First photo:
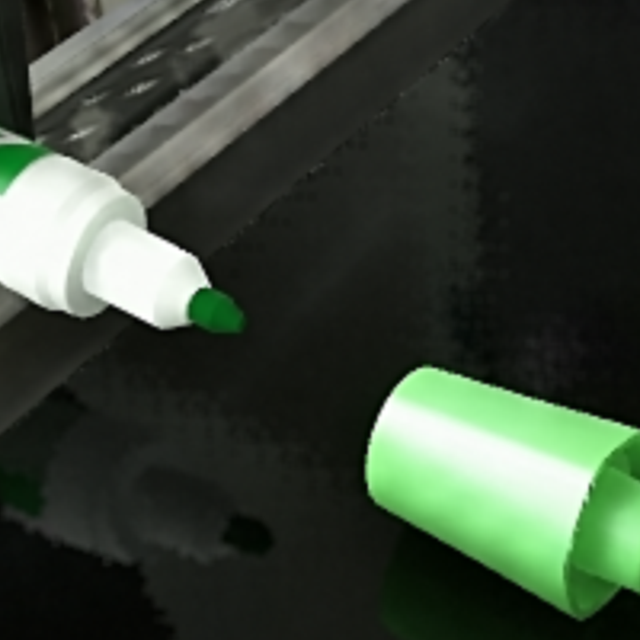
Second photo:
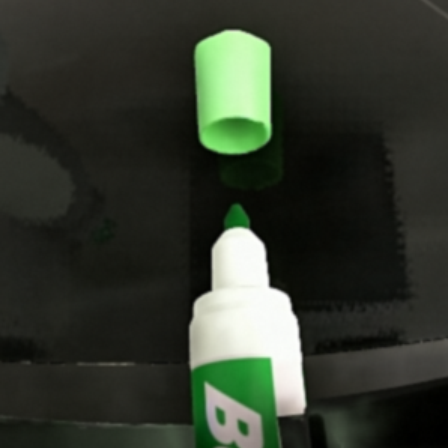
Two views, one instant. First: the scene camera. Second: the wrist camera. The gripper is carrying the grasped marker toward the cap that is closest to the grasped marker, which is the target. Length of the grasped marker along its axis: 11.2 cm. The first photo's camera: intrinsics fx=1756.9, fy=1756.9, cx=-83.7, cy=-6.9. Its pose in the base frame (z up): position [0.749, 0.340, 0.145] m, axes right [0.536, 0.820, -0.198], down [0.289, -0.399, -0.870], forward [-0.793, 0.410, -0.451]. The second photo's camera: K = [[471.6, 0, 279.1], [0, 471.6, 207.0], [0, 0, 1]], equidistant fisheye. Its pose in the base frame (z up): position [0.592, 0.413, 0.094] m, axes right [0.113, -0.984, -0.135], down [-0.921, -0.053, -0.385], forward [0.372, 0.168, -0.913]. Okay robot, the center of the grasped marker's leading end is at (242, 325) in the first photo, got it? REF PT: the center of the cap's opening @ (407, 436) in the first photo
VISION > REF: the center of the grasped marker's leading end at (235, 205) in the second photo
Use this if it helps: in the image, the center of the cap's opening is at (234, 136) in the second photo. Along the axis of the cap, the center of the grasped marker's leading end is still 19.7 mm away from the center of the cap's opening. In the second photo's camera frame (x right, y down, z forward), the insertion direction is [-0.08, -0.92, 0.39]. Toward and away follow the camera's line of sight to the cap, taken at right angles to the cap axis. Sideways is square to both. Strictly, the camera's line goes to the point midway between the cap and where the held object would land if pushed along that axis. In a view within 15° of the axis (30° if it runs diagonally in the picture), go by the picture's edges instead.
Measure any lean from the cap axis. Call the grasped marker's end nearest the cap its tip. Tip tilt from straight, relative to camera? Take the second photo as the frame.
9° away from the camera.
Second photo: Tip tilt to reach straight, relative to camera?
9° toward the camera.
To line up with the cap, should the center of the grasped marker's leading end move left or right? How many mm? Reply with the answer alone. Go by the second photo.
0 mm
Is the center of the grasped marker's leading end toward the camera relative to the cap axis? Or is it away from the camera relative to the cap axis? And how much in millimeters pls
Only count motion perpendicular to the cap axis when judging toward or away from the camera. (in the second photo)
8 mm toward
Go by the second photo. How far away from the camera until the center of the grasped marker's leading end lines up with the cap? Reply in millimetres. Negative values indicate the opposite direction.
8
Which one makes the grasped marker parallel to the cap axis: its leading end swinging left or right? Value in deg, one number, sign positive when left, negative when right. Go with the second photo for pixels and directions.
0
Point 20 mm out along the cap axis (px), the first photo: (253, 370)
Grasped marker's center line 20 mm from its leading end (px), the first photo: (100, 253)
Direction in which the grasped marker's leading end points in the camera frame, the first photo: [0.73, 0.31, -0.61]
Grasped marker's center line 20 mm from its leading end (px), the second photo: (242, 309)
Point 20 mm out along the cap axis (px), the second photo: (238, 222)
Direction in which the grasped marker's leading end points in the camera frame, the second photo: [-0.10, -0.84, 0.53]
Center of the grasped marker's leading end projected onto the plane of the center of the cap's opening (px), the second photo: (232, 116)
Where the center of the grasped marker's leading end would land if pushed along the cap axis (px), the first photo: (396, 388)
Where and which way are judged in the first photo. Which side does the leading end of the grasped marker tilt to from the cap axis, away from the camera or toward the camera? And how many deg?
8° away
